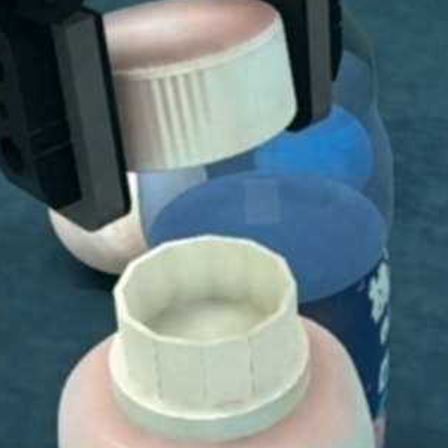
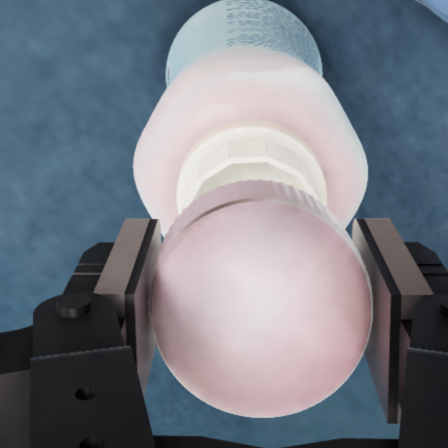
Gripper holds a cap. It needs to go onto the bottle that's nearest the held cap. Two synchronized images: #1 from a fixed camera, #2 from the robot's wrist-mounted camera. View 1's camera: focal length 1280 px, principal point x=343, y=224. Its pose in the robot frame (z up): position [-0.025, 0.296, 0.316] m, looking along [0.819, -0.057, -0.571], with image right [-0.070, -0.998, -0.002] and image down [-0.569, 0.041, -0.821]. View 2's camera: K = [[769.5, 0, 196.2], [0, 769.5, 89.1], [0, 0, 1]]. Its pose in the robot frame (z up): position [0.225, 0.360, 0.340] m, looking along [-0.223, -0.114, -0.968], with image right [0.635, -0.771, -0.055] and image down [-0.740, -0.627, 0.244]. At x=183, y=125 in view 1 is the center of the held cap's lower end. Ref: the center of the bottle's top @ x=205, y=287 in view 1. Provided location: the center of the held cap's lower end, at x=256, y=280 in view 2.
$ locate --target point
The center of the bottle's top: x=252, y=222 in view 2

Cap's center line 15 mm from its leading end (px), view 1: x=167, y=44
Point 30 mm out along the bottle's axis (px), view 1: x=194, y=152
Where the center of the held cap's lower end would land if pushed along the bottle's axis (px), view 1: x=196, y=280

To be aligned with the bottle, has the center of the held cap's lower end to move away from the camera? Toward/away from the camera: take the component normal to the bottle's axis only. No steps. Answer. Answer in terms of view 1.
No

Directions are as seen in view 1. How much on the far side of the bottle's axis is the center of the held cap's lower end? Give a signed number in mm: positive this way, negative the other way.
3
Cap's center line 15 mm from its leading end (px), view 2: x=259, y=304

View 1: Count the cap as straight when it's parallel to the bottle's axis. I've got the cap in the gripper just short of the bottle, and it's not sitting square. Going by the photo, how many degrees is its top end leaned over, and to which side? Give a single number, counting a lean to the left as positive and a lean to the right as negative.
6°

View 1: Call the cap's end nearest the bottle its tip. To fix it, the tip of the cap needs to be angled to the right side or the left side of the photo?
It needs to be angled to the left side.
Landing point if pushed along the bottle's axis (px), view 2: x=253, y=211

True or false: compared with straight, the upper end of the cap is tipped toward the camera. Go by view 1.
False

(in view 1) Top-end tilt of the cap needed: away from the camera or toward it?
The top end needs tilting 10° toward the camera.

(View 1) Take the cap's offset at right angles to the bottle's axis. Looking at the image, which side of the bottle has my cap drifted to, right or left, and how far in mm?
Left, 2 mm

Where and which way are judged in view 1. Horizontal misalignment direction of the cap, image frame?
left
